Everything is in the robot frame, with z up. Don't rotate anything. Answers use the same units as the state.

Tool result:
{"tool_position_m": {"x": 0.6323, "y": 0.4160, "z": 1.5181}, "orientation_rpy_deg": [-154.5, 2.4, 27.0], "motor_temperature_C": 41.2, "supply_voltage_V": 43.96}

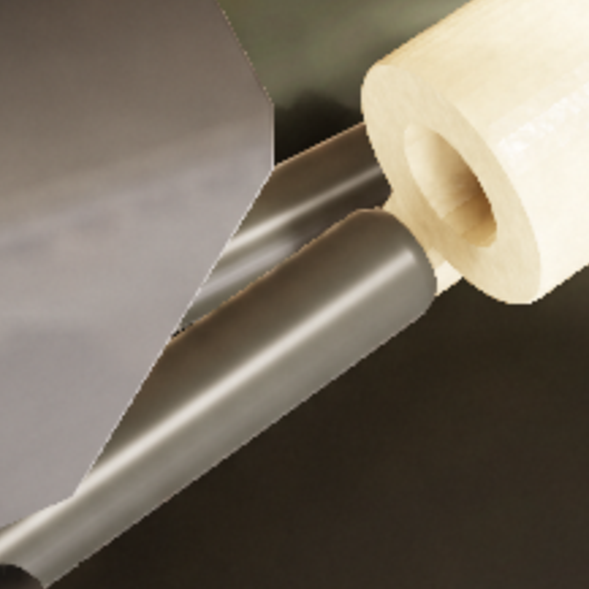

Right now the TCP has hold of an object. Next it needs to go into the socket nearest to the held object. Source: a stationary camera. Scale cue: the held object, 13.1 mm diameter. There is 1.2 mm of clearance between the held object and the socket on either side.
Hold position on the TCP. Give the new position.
{"x": 0.6323, "y": 0.4160, "z": 1.5181}
